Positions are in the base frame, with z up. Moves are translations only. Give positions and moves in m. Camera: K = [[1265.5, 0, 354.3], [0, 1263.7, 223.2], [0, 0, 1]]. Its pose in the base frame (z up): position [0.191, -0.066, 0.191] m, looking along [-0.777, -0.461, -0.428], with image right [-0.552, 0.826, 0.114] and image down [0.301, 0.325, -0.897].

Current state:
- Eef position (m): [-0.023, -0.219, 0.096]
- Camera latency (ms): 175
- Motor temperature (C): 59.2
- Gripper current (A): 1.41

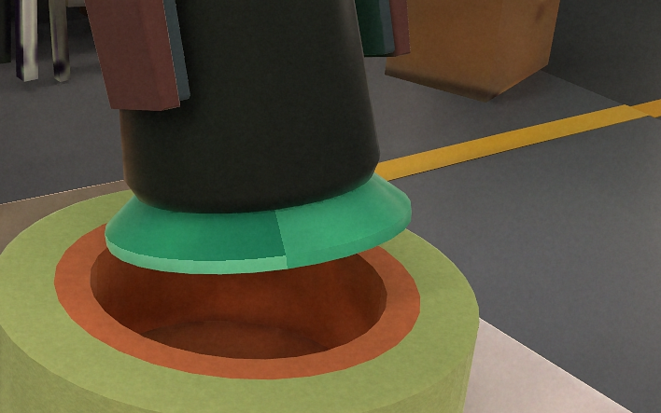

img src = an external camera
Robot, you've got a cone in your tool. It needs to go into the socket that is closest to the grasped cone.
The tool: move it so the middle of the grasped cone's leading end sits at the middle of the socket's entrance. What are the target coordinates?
[-0.024, -0.224, 0.079]
